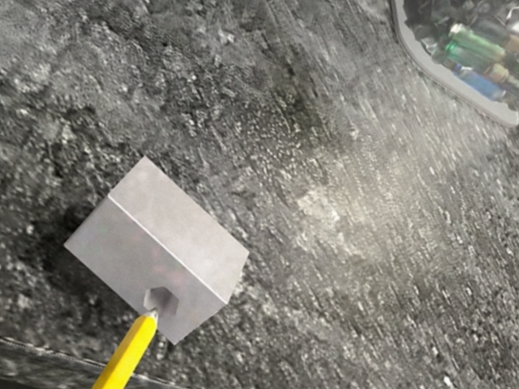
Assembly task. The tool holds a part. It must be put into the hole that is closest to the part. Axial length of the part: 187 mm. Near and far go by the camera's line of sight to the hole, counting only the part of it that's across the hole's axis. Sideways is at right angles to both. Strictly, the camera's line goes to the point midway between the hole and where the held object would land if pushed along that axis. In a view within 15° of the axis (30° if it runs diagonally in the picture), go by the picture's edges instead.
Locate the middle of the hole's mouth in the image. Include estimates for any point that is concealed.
(160, 302)
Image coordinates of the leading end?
(155, 309)
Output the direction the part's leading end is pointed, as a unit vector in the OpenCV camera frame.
[0.34, -0.42, 0.84]
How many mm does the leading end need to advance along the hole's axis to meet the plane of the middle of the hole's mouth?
7.0 mm
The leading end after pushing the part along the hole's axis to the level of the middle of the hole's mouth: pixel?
(162, 298)
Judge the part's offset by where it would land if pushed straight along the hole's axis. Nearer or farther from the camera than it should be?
nearer
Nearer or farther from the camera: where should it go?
farther
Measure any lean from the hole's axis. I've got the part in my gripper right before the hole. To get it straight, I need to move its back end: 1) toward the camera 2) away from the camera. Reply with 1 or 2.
2
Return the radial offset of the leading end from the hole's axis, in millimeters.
2.0 mm
